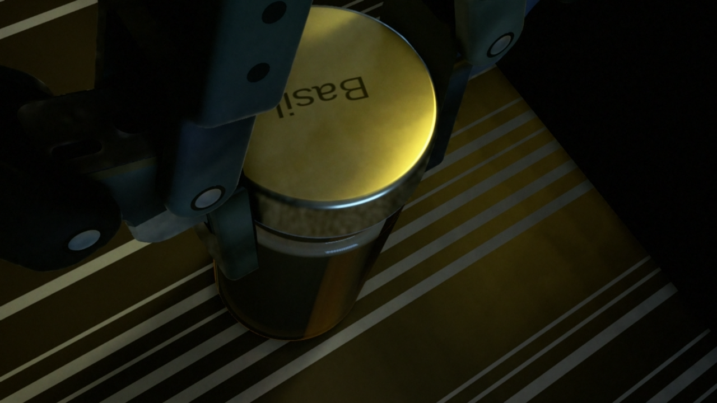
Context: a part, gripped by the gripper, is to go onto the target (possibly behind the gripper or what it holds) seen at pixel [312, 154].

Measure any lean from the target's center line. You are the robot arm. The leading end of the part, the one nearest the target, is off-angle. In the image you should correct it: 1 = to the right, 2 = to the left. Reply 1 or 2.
2
